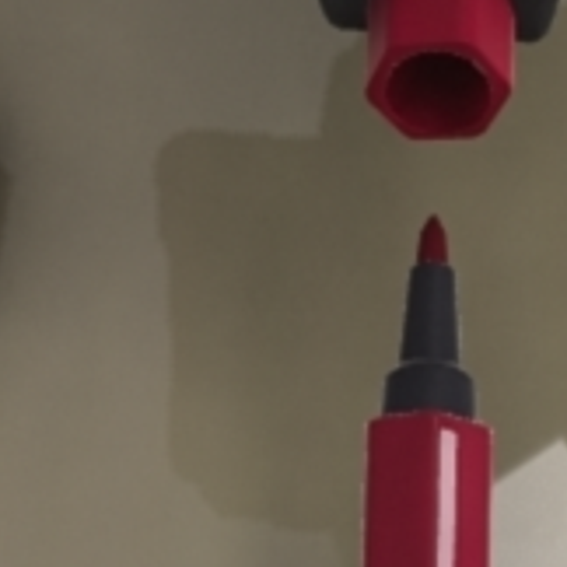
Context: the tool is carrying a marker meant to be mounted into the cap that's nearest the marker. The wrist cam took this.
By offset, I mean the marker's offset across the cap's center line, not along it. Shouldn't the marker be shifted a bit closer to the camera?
Yes

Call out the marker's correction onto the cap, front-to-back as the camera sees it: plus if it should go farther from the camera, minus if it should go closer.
-3.9 mm

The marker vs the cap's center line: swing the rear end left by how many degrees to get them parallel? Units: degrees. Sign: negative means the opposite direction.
1

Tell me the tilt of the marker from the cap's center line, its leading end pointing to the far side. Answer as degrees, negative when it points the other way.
-11

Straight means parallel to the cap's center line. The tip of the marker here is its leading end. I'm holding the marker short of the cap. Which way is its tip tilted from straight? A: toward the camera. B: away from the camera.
A

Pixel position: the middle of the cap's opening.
(438, 94)

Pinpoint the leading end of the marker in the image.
(433, 214)

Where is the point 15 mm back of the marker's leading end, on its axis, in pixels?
(429, 400)

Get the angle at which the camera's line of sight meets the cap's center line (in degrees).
48°

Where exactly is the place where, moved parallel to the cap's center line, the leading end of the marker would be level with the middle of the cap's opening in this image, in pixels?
(437, 130)
